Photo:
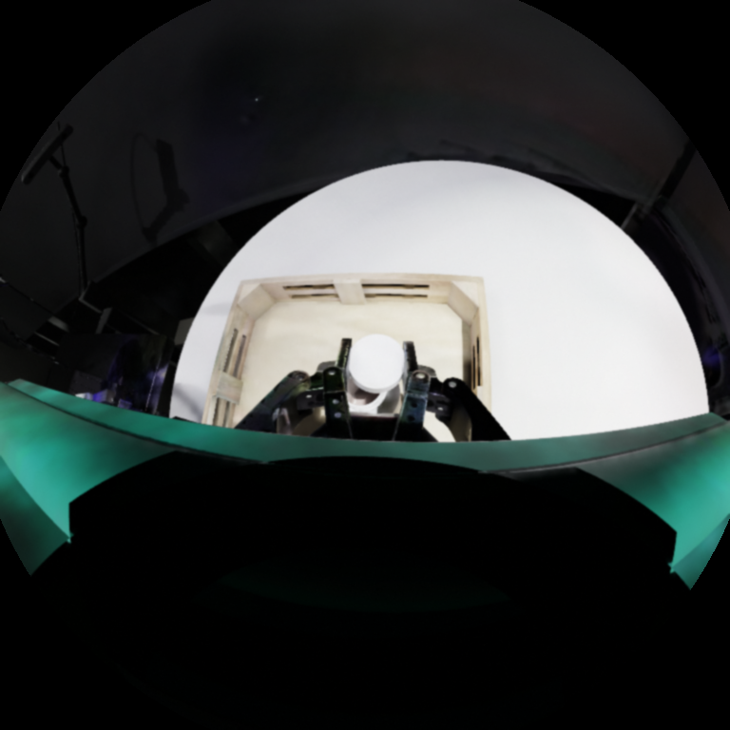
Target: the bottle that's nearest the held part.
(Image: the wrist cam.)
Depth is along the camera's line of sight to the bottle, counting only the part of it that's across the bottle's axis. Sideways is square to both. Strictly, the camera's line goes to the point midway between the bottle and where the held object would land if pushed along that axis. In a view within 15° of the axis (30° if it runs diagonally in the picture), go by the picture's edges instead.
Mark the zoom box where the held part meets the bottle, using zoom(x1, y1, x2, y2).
zoom(320, 330, 440, 450)
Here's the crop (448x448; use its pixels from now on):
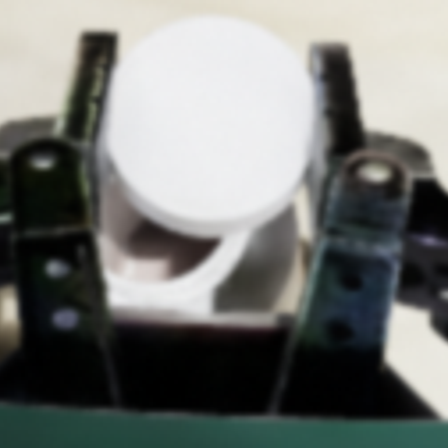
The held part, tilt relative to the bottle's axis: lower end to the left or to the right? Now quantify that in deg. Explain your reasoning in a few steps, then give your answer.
Lower end at (210, 134)
10 mm back along its center line: (211, 116)
If it were straight, that would be at (203, 116)
The difference has a component of 6.8 px to the right
At about 5.53 px/mm, that's 6.8 / 5.53 = 1.2 mm
Its rear end leans asin(1.2 / 10) = 7° that way, so its lower end points to the left
Final answer: Left, 7 deg
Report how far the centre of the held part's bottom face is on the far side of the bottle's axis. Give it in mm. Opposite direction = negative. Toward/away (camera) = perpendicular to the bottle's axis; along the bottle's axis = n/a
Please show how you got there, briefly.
Lower end at (210, 134), bottle at (152, 204)
Gap along the axis ≈ 9.7 mm
Pushed straight on, it lands at (216, 149)
Its miss has a component of 19.3 px further from the camera
Scale that way ≈ 4.79 px/mm
Offset = 19.3 / 4.79 = 4.0 mm
Final answer: +4.0
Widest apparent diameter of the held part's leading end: 211 px
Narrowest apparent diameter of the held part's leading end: 198 px
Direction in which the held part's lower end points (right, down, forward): [0.02, 0.32, 0.95]
